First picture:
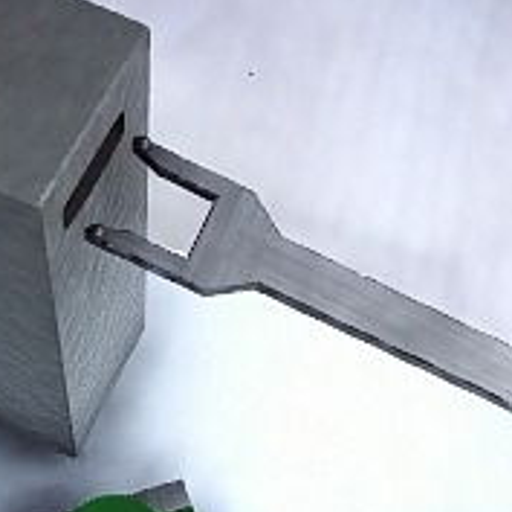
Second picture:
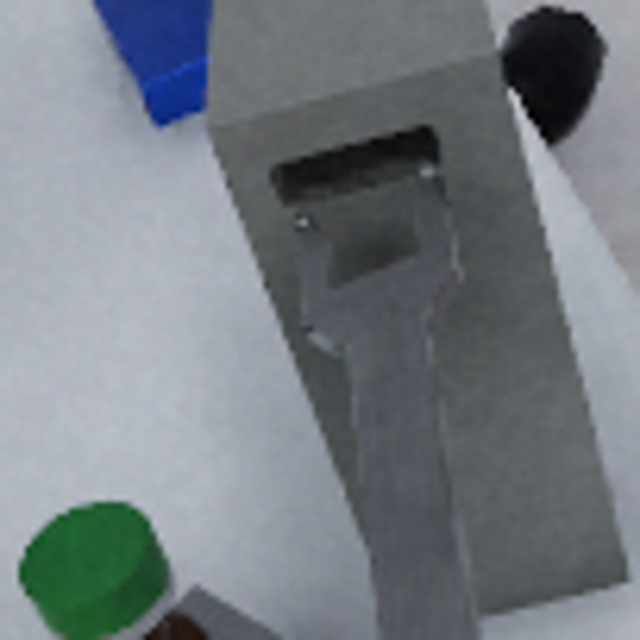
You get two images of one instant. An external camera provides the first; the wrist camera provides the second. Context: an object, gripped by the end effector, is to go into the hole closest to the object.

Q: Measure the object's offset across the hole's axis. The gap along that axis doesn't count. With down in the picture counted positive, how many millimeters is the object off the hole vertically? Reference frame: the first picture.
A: 1.0 mm

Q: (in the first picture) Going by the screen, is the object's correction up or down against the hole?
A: The correction is up on the screen.
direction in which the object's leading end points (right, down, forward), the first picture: [-0.91, -0.42, -0.06]
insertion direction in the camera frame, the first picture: [-0.92, -0.39, 0.03]
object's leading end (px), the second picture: [366, 193]
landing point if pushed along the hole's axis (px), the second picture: [365, 183]
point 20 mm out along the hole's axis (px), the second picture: [366, 272]
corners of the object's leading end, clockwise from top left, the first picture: [136, 128], [136, 141], [82, 242], [81, 231]
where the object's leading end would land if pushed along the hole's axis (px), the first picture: [96, 179]

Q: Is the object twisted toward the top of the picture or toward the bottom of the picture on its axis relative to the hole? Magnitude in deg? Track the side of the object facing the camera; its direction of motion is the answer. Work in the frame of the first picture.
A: 9 degrees down
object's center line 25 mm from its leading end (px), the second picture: [387, 349]
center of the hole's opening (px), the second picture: [356, 167]
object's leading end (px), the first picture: [109, 185]
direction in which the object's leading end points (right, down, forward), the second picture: [-0.11, -0.65, 0.75]
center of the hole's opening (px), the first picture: [94, 170]
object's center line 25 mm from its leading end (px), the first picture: [275, 264]

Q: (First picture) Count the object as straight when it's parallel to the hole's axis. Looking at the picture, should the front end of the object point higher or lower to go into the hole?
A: lower

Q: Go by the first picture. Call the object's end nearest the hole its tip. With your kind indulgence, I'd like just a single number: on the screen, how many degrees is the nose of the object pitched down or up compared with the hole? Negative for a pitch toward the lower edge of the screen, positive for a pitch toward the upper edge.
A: +3°
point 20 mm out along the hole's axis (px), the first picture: [231, 228]

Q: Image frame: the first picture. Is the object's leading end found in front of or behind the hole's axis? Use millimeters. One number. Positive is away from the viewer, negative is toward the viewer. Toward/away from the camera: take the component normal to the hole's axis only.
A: 2.1

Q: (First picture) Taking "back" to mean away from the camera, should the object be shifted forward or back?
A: forward

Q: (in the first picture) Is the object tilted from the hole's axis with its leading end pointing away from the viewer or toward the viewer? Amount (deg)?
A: 5 degrees toward
